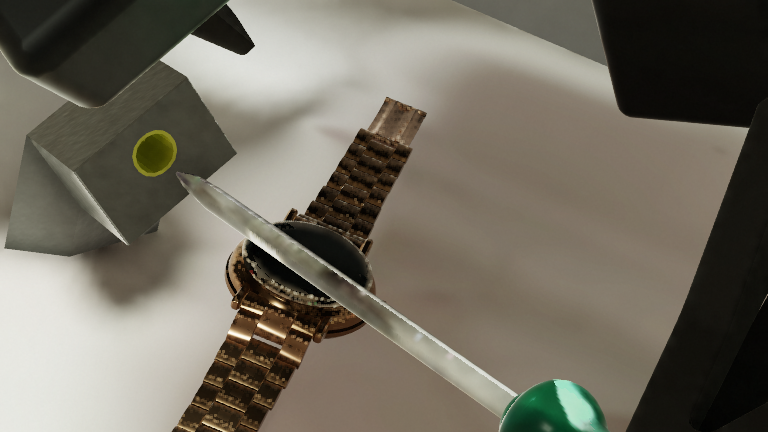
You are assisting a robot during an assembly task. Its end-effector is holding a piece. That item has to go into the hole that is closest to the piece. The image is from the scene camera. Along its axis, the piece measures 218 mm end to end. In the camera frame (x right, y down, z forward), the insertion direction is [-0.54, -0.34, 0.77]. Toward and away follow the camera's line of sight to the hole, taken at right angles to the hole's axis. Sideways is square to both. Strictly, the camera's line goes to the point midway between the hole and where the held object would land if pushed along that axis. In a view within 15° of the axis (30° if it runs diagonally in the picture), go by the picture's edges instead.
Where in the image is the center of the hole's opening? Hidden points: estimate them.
(154, 153)
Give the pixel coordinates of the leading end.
(176, 173)
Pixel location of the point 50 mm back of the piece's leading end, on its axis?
(303, 261)
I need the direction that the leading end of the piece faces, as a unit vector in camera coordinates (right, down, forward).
[-0.60, -0.38, 0.70]
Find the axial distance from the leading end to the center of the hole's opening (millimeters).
15.8 mm
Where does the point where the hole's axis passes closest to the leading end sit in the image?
(185, 175)
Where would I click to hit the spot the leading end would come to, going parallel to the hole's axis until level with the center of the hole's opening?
(146, 151)
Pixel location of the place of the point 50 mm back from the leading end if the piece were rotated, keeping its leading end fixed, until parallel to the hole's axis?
(286, 251)
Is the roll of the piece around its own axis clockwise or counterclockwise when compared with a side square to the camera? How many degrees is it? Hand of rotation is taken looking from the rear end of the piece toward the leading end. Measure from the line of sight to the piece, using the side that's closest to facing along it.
clockwise, 11°
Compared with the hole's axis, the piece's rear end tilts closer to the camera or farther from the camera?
farther
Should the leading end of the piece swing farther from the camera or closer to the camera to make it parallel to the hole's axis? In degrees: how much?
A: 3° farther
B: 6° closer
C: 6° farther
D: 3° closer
C
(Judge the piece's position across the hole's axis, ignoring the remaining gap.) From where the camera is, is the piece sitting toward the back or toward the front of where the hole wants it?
front
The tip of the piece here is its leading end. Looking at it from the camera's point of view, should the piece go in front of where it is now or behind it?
behind
